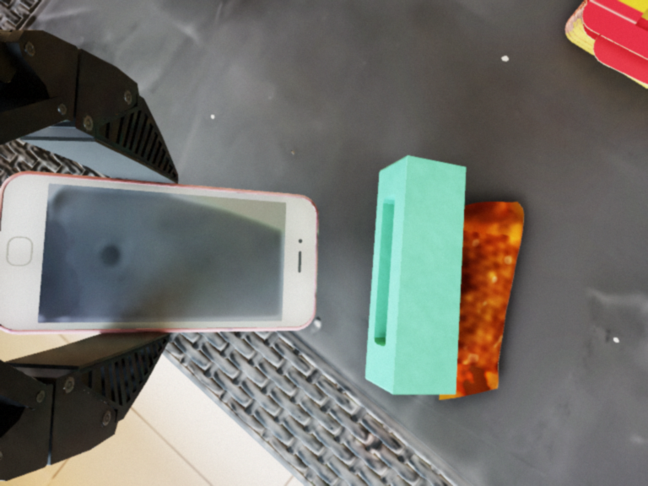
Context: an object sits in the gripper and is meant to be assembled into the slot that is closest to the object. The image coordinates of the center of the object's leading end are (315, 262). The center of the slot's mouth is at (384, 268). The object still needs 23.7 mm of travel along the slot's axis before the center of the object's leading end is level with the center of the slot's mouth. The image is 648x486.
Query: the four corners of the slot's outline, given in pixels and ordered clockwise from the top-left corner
(383, 197), (395, 192), (385, 347), (373, 343)

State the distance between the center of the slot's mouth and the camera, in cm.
19.4 cm

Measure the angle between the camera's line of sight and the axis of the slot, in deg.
63

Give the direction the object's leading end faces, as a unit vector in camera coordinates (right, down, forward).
[0.95, 0.05, 0.30]

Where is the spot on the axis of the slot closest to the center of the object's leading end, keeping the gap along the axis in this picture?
(336, 263)

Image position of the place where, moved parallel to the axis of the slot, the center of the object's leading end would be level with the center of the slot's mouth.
(357, 266)

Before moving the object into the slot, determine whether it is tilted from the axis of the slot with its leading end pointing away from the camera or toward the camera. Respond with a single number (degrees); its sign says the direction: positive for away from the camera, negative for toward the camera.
0

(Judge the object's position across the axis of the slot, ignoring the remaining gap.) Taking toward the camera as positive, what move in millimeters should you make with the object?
32.4 mm

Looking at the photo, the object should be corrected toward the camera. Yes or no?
Yes

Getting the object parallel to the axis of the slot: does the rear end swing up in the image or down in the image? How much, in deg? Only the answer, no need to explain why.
4° up

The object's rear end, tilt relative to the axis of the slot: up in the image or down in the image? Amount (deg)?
4° down

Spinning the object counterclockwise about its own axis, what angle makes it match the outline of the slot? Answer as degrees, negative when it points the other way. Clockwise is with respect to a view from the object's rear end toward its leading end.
1
